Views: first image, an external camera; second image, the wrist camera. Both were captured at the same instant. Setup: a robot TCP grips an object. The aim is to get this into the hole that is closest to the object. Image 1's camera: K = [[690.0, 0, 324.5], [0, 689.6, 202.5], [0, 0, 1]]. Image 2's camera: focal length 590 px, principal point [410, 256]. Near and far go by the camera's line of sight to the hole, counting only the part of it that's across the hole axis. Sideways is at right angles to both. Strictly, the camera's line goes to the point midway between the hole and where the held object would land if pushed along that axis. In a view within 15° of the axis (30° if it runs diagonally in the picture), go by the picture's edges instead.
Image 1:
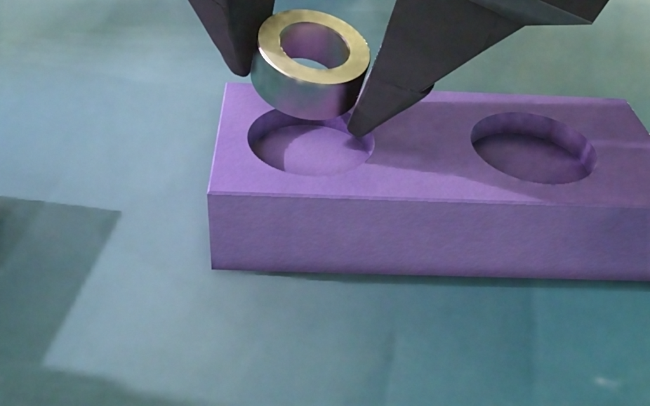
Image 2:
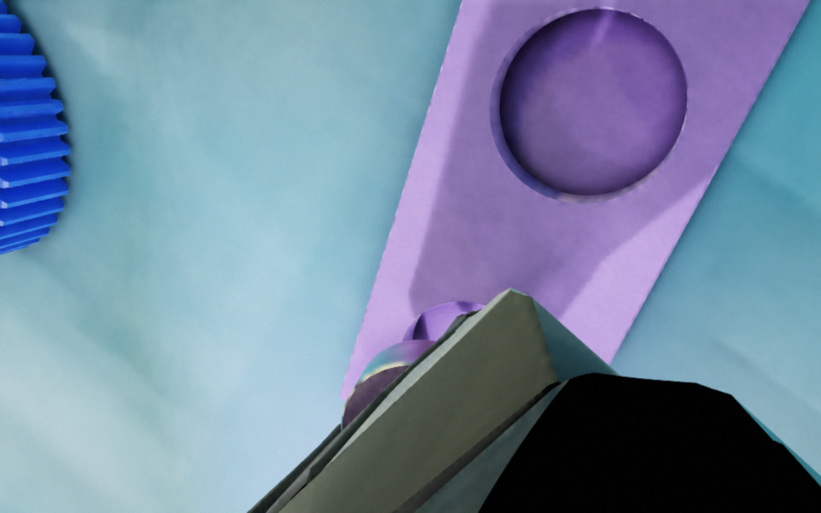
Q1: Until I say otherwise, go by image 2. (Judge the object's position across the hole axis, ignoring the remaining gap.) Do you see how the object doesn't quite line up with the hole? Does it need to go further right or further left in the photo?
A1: It needs to go further right.
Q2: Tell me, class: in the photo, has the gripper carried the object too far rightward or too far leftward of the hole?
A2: It has carried it too far leftward.
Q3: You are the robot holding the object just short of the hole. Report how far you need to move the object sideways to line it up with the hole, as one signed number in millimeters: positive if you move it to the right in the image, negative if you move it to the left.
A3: +3 mm
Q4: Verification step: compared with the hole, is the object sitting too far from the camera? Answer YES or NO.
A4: YES
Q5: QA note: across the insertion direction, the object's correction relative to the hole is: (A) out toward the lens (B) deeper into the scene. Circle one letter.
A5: A
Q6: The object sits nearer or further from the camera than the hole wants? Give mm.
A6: Further, 3 mm.
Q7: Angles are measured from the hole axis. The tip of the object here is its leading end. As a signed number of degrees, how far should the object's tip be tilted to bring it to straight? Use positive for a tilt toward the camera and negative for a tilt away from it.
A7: +11°
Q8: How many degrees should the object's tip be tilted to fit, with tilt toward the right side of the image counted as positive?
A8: 9°
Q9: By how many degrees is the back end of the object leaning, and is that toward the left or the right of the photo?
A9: 9°, toward the right.
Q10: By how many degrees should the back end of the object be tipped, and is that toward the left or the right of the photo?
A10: 9°, toward the left.
